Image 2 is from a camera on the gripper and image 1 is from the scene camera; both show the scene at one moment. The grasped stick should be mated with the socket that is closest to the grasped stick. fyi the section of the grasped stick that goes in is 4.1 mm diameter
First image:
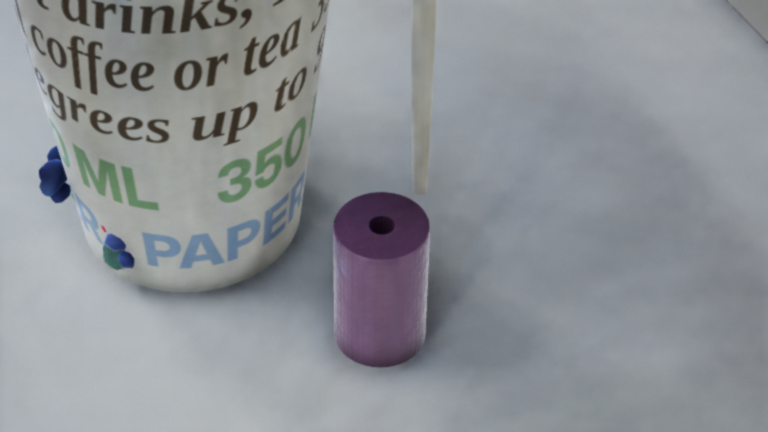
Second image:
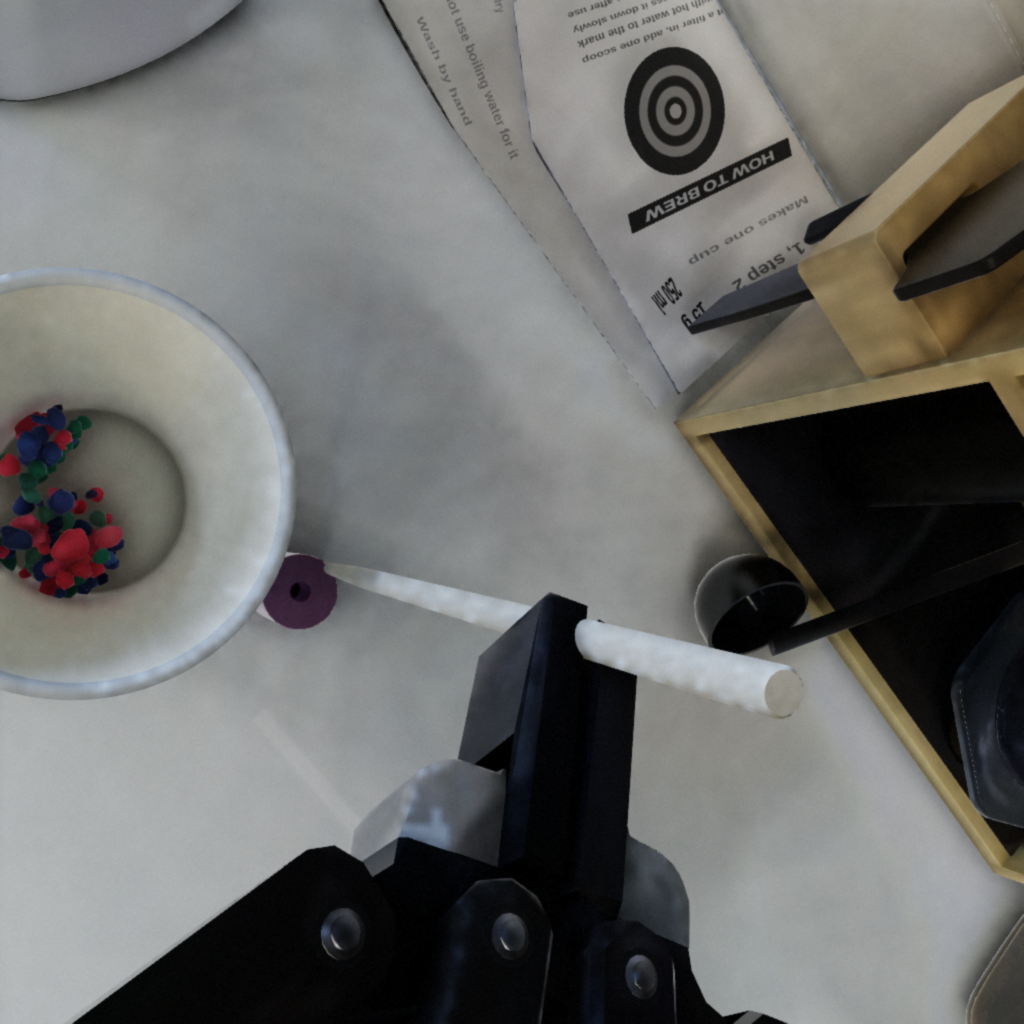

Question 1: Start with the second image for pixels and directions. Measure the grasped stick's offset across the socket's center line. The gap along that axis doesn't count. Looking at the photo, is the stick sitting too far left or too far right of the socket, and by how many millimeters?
Too far right, 7 mm
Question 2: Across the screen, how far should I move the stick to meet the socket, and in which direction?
7 mm to the left
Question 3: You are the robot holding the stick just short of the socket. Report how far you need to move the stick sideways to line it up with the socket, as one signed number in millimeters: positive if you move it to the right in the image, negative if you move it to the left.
-7 mm
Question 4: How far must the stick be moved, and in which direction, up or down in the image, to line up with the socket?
7 mm down
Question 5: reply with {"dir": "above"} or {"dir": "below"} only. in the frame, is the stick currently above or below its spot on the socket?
{"dir": "above"}
